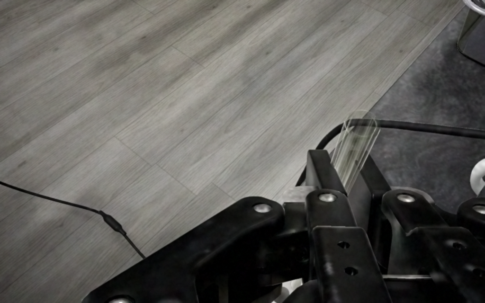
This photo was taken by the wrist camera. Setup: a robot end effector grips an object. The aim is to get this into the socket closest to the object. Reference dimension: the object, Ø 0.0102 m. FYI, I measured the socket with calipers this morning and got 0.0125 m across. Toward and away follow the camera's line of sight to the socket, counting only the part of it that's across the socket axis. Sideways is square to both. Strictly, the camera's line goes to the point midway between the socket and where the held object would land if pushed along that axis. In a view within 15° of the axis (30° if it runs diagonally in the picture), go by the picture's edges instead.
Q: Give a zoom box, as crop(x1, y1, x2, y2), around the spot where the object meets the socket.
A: crop(250, 203, 350, 303)
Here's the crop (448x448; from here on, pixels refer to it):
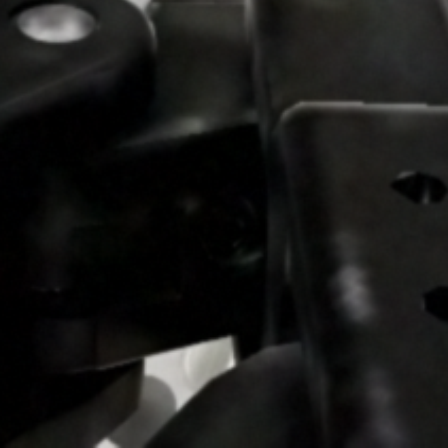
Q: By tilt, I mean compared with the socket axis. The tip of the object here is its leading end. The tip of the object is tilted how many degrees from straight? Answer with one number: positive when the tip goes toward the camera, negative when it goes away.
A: -24°
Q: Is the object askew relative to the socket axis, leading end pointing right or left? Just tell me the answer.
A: left
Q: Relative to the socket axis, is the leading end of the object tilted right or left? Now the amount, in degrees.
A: left, 9°
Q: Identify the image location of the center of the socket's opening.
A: (137,411)
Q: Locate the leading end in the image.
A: (212,366)
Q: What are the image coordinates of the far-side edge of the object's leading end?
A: (198,335)
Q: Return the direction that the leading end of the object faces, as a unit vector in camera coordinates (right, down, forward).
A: [0.02, 0.48, 0.88]
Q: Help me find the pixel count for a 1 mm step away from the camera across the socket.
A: 5.7
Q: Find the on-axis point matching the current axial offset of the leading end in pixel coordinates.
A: (132,403)
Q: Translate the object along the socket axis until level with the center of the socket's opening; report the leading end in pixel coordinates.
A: (216,375)
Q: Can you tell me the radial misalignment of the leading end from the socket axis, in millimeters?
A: 13.5 mm
